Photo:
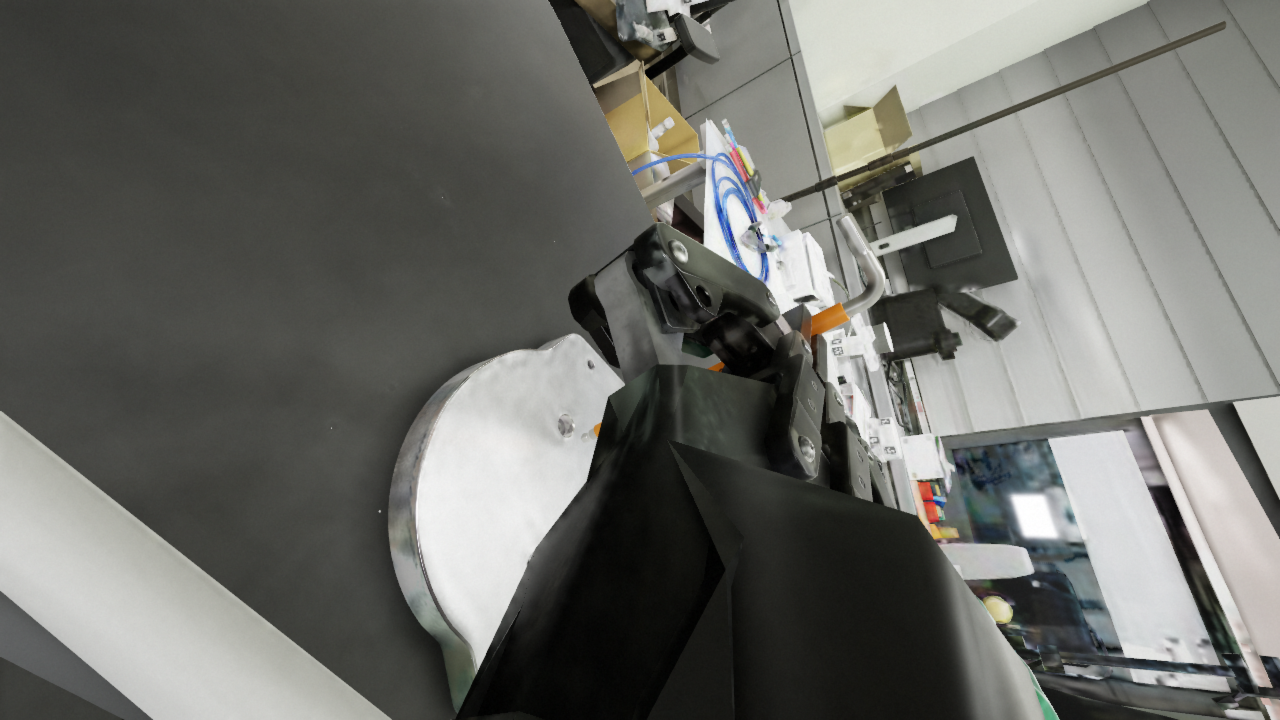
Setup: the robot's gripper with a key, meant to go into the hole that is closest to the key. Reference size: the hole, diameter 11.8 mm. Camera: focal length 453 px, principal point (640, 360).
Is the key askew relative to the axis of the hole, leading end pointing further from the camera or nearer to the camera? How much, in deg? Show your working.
Leading end at (583, 439)
50 mm back along its center line: (656, 403)
If it were straight, that would be at (663, 423)
The difference has a component of 0.9 px nearer to the camera
At about 1.08 px/mm, that's 0.9 / 1.08 = 0.8 mm
Its back end leans asin(0.8 / 50) = 1° that way, so its leading end points further from the camera
Answer: further, 1°

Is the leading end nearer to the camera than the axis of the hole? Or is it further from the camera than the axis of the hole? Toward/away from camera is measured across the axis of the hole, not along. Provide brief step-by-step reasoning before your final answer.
Leading end at (583, 439), hole at (566, 425)
Gap along the axis ≈ 12.4 mm
Pushed straight in, it lands at (566, 442)
Its miss has a component of 3.2 px nearer to the camera
Scale that way ≈ 1.26 px/mm
Offset = 3.2 / 1.26 = 2.5 mm
Answer: nearer

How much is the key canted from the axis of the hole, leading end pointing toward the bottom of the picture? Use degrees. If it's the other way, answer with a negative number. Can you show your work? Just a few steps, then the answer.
Leading end at (583, 439)
50 mm back along its center line: (656, 403)
If it were straight, that would be at (663, 423)
The difference has a component of 21.6 px toward the top of the picture
At about 2.14 px/mm, that's 21.6 / 2.14 = 10.1 mm
Its back end leans asin(10.1 / 50) = 12° that way, so its leading end points toward the bottom of the picture
Answer: +12

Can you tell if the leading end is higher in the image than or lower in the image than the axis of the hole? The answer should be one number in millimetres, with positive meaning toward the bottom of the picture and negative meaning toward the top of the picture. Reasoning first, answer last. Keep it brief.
Leading end at (583, 439), hole at (566, 425)
Gap along the axis ≈ 12.4 mm
Pushed straight in, it lands at (566, 442)
Its miss has a component of 16.2 px toward the bottom of the picture
Scale that way ≈ 1.85 px/mm
Offset = 16.2 / 1.85 = 8.8 mm
Answer: +8.8

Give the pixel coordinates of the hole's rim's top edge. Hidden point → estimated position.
(564, 415)

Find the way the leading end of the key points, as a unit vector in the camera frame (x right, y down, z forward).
[-0.75, 0.43, 0.50]

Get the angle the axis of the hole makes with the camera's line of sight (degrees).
48°
